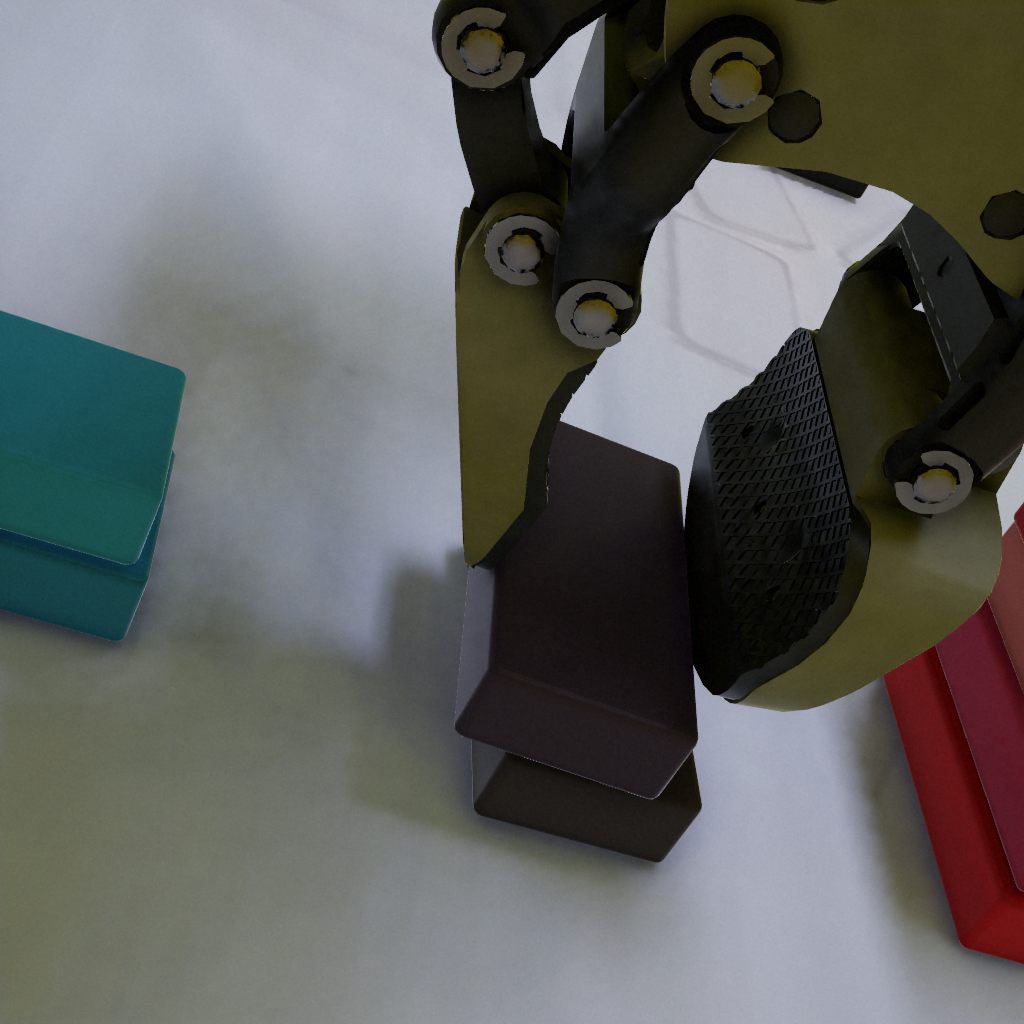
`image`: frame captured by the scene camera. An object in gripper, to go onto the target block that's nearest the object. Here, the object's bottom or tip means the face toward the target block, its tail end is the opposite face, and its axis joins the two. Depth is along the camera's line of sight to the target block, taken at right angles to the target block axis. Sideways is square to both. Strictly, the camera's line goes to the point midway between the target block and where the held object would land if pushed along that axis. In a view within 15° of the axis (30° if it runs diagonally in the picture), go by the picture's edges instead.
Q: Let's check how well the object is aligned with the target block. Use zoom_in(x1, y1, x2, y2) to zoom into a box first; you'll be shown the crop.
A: zoom_in(260, 330, 830, 900)
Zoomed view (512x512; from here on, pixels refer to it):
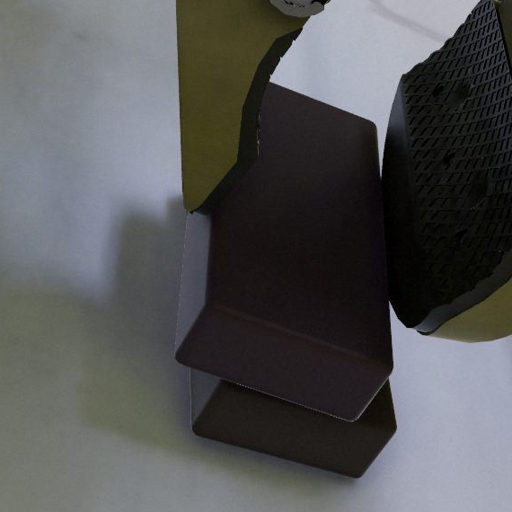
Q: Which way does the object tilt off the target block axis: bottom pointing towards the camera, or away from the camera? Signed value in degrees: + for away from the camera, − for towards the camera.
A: 1
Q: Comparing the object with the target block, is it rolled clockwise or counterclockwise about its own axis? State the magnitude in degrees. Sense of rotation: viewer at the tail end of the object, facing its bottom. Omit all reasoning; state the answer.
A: 4° clockwise
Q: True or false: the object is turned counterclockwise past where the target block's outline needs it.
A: False
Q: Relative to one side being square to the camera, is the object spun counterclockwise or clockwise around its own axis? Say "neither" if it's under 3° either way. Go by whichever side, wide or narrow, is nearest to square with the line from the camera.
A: Counterclockwise
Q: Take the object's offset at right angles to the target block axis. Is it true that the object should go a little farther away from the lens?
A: Yes
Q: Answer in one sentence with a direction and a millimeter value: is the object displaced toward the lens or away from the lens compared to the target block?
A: It is displaced 6.9 mm toward the lens.
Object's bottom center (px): (268, 258)
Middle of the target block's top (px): (298, 271)
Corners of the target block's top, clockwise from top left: (209, 133), (360, 182), (403, 434), (221, 383)
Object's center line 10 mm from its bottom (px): (295, 215)
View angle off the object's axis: 53°
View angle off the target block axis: 54°
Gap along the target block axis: 4.1 mm
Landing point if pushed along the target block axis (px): (257, 276)
